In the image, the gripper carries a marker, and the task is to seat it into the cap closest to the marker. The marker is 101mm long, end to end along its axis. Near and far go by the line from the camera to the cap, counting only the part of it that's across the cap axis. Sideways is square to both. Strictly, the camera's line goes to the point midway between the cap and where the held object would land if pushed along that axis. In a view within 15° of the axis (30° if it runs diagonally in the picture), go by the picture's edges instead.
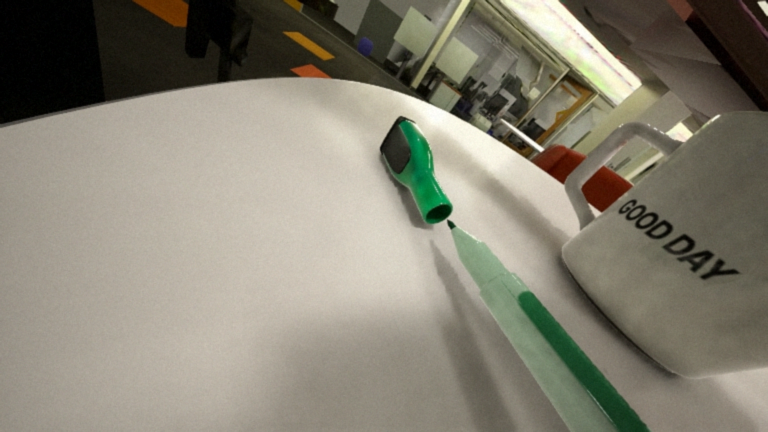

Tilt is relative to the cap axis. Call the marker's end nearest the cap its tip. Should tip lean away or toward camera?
toward
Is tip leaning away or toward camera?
away
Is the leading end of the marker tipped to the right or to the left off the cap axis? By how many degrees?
7° left
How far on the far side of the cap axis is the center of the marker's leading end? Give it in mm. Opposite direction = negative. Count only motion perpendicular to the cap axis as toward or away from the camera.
-1
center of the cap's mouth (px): (438, 214)
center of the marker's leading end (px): (446, 219)
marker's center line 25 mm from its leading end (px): (497, 285)
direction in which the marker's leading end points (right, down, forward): [-0.32, -0.64, 0.70]
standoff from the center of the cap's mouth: 4 mm
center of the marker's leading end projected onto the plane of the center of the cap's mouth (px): (441, 210)
